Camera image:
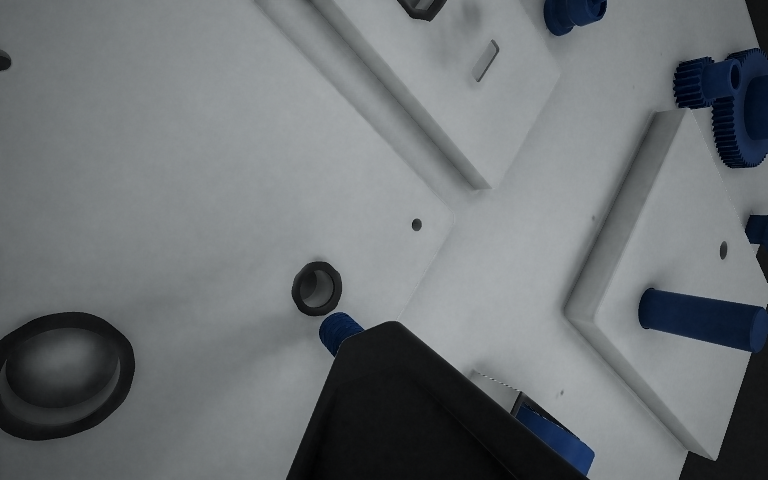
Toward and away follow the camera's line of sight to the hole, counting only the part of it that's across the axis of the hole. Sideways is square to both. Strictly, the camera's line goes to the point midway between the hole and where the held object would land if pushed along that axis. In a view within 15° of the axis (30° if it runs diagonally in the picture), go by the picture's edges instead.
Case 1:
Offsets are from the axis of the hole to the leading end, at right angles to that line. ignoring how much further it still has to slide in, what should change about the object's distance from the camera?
make it closer
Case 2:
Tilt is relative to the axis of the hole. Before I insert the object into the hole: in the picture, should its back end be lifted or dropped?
Lifted
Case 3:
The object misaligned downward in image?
Yes
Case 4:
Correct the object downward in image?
No
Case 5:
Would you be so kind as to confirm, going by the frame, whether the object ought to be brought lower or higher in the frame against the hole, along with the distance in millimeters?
Higher, 6 mm
